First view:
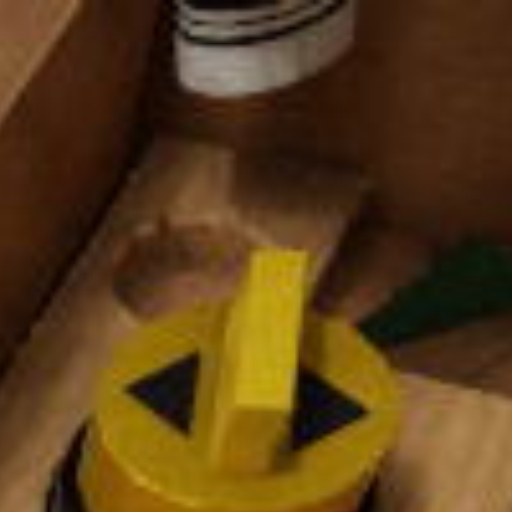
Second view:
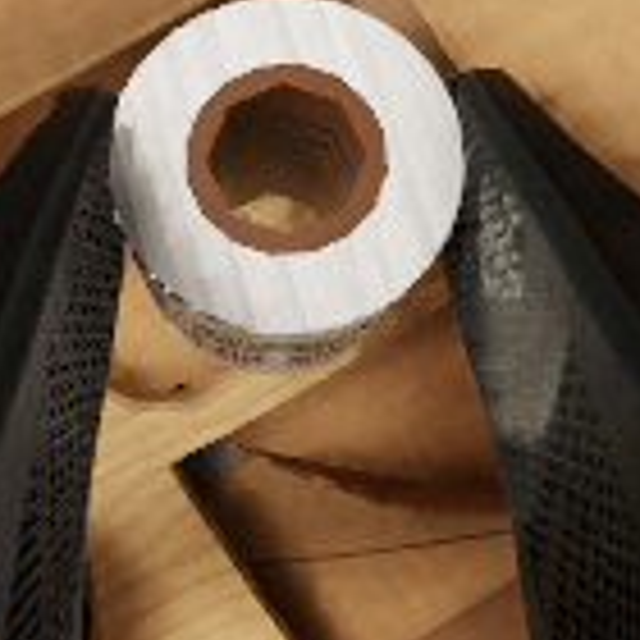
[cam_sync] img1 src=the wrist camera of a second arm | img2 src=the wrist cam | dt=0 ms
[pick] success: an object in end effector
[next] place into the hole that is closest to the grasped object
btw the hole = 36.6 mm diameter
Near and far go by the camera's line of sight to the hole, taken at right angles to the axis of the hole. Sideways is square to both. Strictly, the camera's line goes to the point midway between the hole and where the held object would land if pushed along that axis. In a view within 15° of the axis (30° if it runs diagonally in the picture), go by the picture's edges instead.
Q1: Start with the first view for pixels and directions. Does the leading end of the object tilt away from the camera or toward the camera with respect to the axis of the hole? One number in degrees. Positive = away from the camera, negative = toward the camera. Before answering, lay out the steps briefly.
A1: Leading end at (262, 53)
10 mm back along its center line: (265, 3)
If it were straight, that would be at (276, 6)
The difference has a component of 4.2 px away from the camera
At about 3.19 px/mm, that's 4.2 / 3.19 = 1.3 mm
Its back end leans asin(1.3 / 10) = 7° that way, so its leading end points toward the camera
Final answer: -7
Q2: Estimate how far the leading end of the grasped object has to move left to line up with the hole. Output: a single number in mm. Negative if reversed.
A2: 0.8
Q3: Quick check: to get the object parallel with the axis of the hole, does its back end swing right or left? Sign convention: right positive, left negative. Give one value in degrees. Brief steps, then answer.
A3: Leading end at (262, 53)
10 mm back along its center line: (265, 3)
If it were straight, that would be at (276, 6)
The difference has a component of 12.4 px left
At about 5.07 px/mm, that's 12.4 / 5.07 = 2.4 mm
Its back end leans asin(2.4 / 10) = 14° that way, so its leading end points right
Final answer: 14
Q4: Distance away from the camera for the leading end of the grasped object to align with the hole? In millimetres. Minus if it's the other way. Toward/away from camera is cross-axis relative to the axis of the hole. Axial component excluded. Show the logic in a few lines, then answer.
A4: Leading end at (262, 53), hole at (193, 272)
Gap along the axis ≈ 41.3 mm
Pushed straight in, it lands at (213, 217)
Its miss has a component of 57.2 px away from the camera
Scale that way ≈ 3.02 px/mm
Offset = 57.2 / 3.02 = 18.9 mm
Final answer: -18.9
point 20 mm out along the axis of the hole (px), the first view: (215, 199)
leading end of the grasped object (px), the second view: (273, 248)
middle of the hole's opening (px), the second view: (160, 297)
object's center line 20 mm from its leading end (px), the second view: (278, 216)
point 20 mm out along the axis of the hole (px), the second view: (160, 314)
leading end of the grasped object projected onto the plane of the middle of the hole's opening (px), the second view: (250, 228)
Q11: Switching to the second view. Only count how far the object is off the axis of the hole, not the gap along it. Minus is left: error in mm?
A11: 14.8 mm
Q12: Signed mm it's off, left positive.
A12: -14.8 mm
